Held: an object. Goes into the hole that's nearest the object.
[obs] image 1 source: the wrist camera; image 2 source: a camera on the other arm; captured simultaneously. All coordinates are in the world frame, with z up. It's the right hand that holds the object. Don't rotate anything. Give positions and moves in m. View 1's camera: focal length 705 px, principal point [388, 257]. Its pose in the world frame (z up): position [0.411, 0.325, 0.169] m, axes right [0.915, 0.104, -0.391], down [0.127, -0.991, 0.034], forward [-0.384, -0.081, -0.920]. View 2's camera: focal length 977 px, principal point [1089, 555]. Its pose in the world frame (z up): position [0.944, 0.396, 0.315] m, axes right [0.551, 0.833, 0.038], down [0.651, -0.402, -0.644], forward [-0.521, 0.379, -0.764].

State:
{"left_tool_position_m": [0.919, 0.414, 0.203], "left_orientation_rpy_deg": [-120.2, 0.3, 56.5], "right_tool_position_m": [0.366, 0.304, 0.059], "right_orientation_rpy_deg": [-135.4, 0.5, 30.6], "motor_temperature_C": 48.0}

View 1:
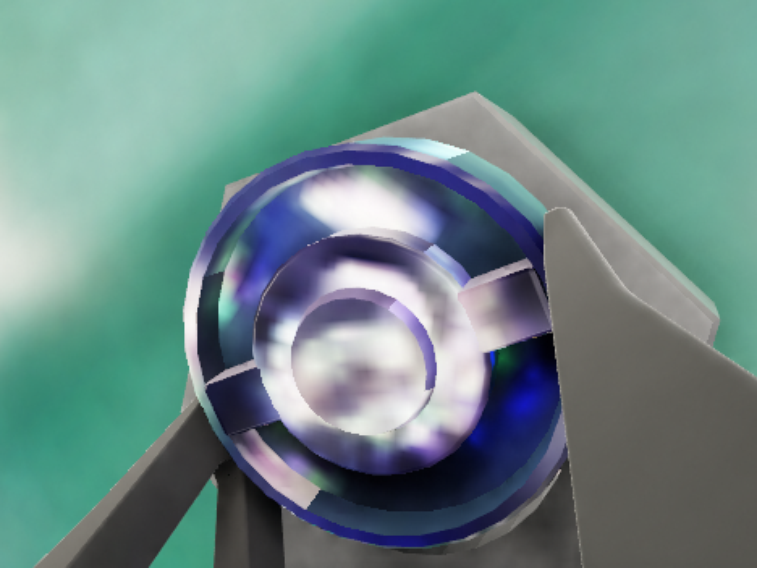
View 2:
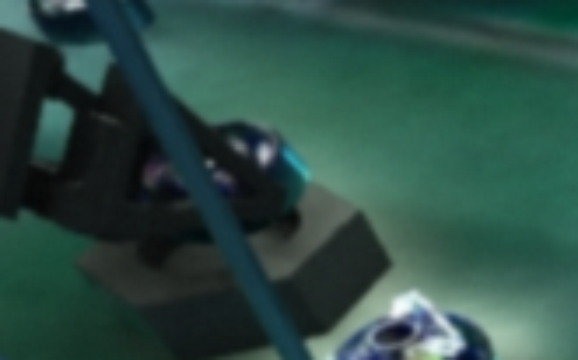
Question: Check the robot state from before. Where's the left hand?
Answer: [0.919, 0.414, 0.203]

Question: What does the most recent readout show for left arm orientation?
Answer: [-120.2, 0.3, 56.5]

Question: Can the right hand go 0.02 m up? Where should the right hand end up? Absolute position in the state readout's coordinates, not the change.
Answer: [0.366, 0.304, 0.079]
